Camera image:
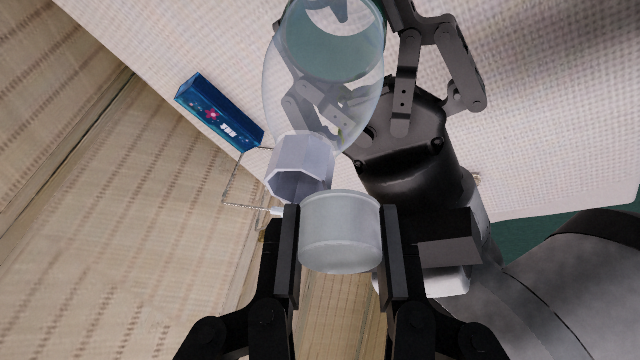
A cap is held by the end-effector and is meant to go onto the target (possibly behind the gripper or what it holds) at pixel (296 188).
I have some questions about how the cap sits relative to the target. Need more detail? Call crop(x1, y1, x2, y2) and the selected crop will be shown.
crop(190, 60, 460, 330)
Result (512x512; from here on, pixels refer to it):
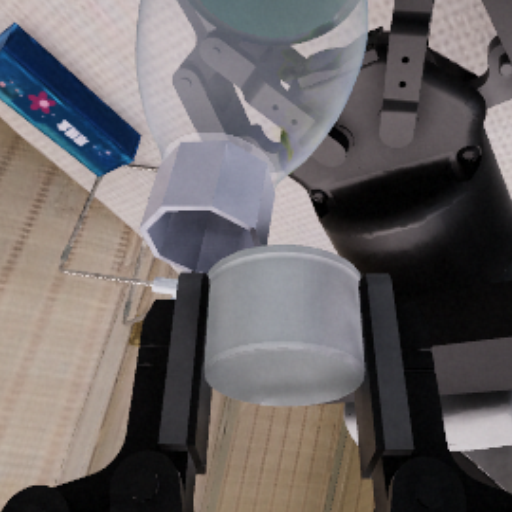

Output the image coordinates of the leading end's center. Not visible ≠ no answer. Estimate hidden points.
(283, 286)

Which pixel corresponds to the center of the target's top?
(202, 244)

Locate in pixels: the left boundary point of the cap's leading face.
(205, 280)

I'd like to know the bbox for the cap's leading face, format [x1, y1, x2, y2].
[205, 243, 362, 320]

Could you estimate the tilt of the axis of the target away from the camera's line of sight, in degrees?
57

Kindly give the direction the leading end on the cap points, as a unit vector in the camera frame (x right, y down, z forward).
[0.03, -0.82, 0.56]

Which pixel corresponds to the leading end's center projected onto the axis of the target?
(199, 254)

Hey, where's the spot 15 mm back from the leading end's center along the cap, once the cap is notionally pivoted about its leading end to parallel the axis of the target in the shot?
(274, 348)

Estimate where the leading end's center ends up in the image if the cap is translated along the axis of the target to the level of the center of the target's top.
(284, 275)

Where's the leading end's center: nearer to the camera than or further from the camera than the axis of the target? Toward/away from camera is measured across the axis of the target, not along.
further

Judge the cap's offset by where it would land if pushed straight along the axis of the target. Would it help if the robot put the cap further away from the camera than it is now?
No

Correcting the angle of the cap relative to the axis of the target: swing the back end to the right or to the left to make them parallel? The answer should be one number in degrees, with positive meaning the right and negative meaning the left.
-7
